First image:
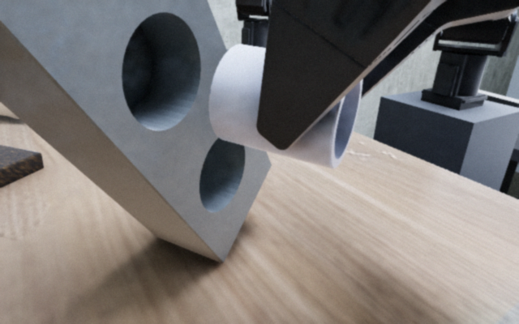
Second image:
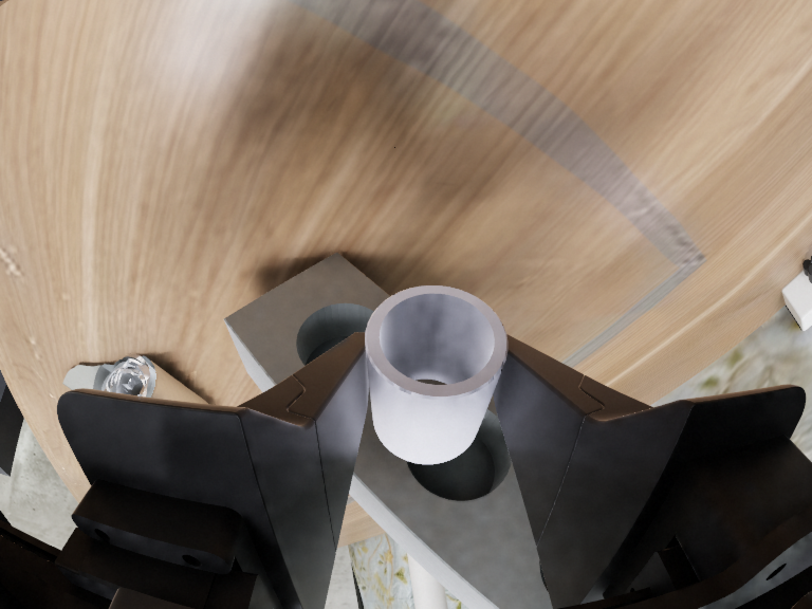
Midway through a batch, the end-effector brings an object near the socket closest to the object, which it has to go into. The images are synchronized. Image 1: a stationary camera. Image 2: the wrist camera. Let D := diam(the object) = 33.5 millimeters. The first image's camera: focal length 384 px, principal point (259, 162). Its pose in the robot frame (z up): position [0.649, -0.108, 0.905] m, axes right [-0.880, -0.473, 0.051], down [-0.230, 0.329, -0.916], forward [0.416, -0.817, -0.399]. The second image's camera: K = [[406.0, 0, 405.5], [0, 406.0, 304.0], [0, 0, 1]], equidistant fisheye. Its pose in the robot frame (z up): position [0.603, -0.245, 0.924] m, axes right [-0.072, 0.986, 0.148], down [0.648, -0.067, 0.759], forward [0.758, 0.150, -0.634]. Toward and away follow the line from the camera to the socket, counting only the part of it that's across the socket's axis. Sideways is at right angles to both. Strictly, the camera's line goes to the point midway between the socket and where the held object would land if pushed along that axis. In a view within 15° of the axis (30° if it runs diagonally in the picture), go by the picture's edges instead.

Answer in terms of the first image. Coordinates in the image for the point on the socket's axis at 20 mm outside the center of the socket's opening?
(215, 82)
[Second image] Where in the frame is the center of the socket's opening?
(459, 448)
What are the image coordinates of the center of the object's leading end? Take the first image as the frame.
(234, 93)
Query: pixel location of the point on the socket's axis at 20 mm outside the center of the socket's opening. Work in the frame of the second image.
(471, 425)
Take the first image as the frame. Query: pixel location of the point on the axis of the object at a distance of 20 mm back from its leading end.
(286, 104)
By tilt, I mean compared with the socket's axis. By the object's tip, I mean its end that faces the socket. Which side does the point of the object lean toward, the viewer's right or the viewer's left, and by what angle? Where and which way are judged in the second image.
The viewer's right, 3°
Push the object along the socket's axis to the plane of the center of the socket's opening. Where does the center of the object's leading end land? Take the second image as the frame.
(420, 437)
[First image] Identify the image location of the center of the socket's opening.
(166, 74)
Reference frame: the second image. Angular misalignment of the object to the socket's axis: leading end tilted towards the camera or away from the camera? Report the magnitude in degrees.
1° towards
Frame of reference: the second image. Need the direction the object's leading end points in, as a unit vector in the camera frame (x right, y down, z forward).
[-0.02, 0.67, 0.74]
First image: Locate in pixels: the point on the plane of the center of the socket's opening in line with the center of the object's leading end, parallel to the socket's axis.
(190, 85)
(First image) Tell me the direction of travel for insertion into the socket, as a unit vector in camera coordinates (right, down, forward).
[-0.88, -0.23, 0.42]
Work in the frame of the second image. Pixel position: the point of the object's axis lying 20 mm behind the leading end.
(431, 381)
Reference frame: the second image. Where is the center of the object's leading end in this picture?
(426, 415)
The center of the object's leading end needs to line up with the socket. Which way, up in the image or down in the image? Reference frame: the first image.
Up
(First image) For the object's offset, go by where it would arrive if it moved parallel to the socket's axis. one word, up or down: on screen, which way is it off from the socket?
down
